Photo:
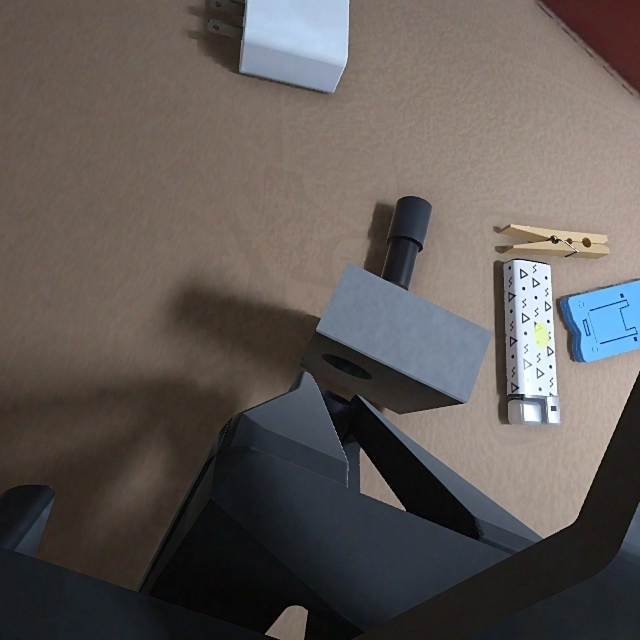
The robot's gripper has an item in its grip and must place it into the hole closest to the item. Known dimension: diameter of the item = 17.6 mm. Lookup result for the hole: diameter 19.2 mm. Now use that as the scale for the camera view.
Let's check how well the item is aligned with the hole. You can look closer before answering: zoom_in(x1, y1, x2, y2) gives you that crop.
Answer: zoom_in(290, 310, 420, 440)
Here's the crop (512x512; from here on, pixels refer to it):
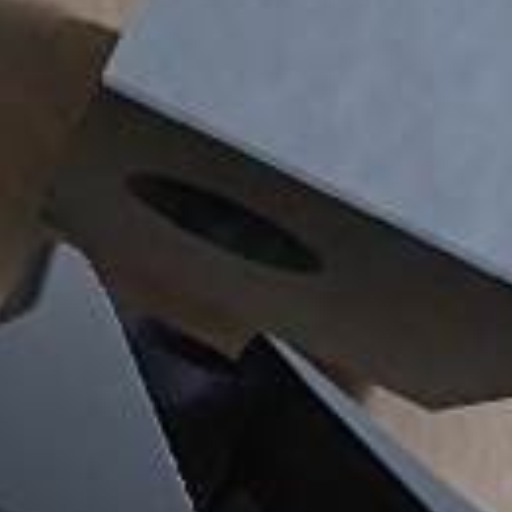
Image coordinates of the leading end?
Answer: (163, 336)
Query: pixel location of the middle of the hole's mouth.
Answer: (222, 224)
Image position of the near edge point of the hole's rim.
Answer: (233, 201)
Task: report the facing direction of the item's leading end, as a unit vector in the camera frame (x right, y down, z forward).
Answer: [0.42, -0.91, 0.02]
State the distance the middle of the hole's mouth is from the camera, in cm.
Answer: 15.2 cm
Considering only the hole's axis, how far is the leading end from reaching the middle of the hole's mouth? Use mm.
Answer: 12.7 mm
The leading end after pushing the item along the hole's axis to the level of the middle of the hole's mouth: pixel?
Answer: (226, 197)
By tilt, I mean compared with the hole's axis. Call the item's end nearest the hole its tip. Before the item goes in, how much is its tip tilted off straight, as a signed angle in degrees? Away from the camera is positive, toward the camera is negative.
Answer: -16°
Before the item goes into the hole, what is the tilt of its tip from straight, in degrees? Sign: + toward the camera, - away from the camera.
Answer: +16°
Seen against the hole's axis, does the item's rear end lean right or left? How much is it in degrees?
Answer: 0°
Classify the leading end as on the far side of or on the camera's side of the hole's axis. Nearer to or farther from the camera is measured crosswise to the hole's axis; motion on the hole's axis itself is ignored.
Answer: camera's side
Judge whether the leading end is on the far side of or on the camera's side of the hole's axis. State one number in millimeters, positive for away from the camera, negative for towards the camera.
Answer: -9.9
